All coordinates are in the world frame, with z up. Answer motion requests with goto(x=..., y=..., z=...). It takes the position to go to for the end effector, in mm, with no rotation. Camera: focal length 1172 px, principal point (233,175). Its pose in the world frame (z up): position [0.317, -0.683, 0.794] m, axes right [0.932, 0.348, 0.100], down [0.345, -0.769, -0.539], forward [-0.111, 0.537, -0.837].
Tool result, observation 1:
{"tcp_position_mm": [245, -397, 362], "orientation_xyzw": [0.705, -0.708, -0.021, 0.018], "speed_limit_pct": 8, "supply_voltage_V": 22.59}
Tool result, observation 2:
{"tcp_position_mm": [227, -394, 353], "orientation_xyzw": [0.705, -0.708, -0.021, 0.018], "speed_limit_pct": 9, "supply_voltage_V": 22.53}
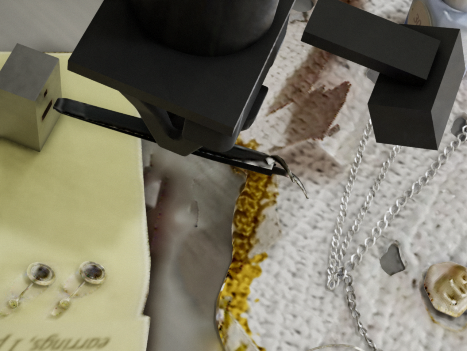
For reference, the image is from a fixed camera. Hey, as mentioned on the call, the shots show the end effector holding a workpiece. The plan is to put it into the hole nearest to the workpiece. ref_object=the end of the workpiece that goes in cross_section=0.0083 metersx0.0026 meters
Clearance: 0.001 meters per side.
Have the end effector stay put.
goto(x=227, y=-394, z=353)
